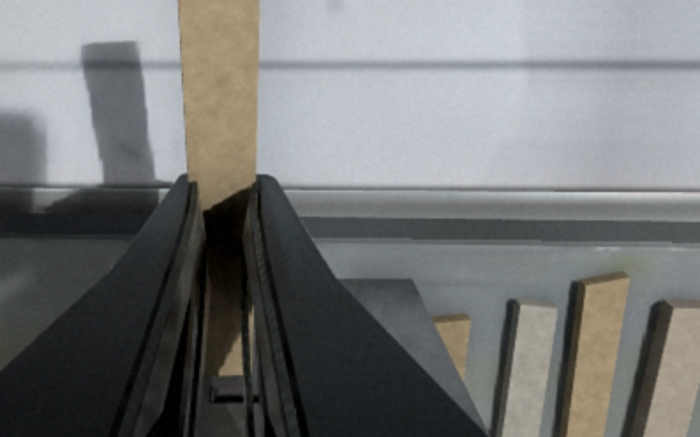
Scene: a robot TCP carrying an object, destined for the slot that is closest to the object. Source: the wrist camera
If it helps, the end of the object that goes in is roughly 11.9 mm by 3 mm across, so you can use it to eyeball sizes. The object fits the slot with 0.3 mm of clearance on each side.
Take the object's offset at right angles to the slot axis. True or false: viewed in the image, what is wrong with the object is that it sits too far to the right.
False

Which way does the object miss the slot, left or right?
left

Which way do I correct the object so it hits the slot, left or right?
right

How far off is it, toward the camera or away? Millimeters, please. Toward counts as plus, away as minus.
-3.7 mm

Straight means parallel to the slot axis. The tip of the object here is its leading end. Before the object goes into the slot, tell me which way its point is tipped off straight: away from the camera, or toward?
Away

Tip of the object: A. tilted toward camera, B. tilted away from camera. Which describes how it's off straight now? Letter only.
B

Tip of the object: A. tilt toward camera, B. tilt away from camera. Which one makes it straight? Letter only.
A
